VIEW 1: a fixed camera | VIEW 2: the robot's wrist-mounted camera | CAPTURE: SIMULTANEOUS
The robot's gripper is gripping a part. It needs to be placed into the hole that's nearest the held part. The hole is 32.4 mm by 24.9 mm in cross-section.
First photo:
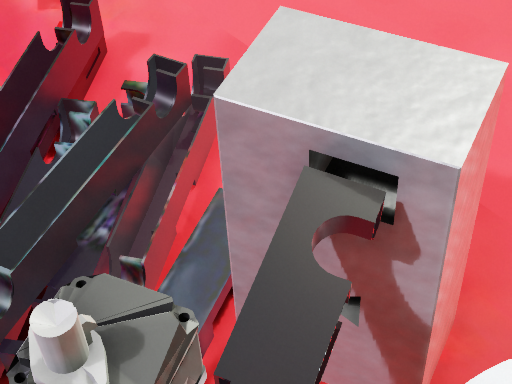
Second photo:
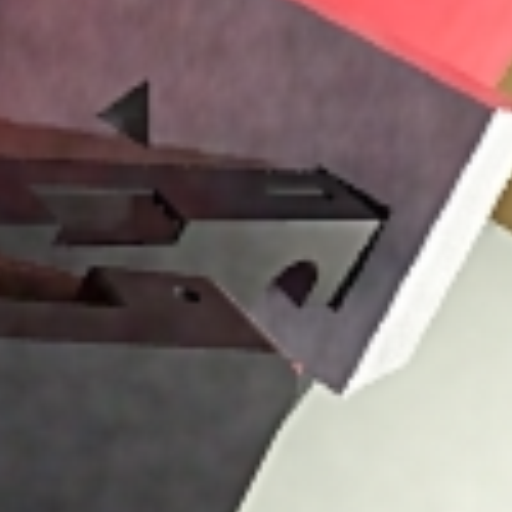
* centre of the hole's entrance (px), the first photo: (351, 187)
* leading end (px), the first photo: (342, 194)
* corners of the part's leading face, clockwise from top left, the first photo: (304, 165), (386, 191), (379, 222), (302, 196)
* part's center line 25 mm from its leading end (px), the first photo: (318, 255)
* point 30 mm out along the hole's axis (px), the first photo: (317, 249)
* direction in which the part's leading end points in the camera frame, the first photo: [0.37, -0.81, 0.46]
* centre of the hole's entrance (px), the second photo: (327, 238)
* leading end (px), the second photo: (326, 238)
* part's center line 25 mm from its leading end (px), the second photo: (271, 240)
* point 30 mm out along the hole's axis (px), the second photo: (282, 247)
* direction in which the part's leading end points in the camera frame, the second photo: [0.59, 0.04, 0.80]
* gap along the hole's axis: 0.0053 m
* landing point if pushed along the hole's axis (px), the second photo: (333, 237)
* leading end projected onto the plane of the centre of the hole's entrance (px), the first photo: (348, 184)
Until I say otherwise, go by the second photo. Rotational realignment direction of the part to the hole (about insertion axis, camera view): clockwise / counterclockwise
counterclockwise
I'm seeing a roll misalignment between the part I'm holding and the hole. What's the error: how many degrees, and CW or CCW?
6° CW
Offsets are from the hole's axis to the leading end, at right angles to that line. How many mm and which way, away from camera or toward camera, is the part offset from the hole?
1.9 mm toward the camera.
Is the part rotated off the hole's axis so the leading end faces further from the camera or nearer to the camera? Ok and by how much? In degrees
10 degrees nearer
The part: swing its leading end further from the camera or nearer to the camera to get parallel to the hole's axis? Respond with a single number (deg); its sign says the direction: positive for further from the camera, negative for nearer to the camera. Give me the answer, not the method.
+10
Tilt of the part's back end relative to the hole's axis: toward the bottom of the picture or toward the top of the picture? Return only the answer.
up
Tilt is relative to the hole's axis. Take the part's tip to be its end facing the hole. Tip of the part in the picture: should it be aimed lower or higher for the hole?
higher
